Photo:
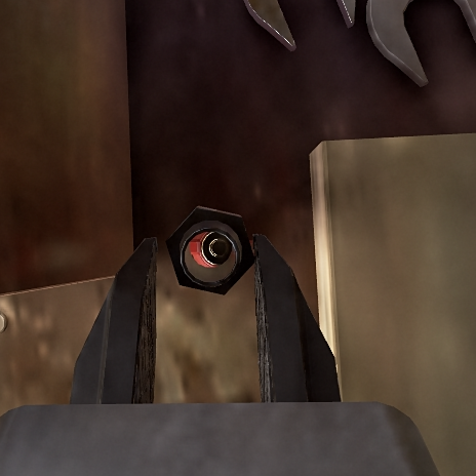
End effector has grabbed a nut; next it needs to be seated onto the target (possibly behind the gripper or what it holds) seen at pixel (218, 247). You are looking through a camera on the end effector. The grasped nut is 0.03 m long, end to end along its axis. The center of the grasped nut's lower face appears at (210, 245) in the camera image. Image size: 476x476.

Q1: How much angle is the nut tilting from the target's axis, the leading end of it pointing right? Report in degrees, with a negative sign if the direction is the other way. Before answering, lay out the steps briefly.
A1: Leading end at (210, 245)
30 mm back along its center line: (210, 257)
If it were straight, that would be at (208, 246)
The difference has a component of 1.7 px right
At about 4.08 px/mm, that's 1.7 / 4.08 = 0.4 mm
Its tail end leans asin(0.4 / 30) = 1° that way, so its leading end points left
=> -1

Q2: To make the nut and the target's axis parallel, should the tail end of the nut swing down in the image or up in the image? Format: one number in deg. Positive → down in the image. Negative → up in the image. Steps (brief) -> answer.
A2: Leading end at (210, 245)
30 mm back along its center line: (210, 257)
If it were straight, that would be at (208, 246)
The difference has a component of 11.0 px down in the image
At about 4.1 px/mm, that's 11.0 / 4.1 = 2.7 mm
Its tail end leans asin(2.7 / 30) = 5° that way, so its leading end points up in the image
=> -5

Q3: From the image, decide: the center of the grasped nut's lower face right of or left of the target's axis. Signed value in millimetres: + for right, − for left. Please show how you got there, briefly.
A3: Leading end at (210, 245), target at (218, 247)
Gap along the axis ≈ 2.6 mm
Pushed straight on, it lands at (210, 245)
Its miss has a component of 7.8 px left
Scale that way ≈ 3.33 px/mm
Offset = 7.8 / 3.33 = 2.3 mm
=> -2.3

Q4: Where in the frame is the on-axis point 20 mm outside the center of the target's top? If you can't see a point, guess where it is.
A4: (218, 248)

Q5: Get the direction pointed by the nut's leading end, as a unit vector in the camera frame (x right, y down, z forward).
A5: [0.04, -0.03, 1.00]
